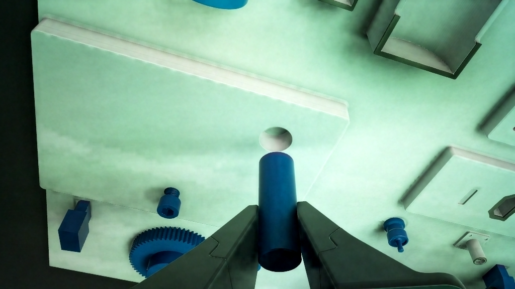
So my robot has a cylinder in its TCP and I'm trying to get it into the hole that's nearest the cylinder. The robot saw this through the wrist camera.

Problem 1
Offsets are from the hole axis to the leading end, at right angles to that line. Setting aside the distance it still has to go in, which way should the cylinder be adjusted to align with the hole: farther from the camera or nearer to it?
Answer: Farther
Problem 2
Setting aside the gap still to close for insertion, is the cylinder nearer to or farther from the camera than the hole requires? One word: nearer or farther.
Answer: nearer
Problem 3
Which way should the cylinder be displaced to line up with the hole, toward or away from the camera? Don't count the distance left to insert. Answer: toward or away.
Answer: away
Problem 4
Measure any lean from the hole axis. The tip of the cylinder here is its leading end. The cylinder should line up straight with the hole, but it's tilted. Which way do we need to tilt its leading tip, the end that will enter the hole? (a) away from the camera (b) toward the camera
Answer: a
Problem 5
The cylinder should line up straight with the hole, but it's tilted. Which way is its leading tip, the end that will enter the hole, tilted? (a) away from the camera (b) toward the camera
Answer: b
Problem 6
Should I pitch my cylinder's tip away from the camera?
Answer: Yes.
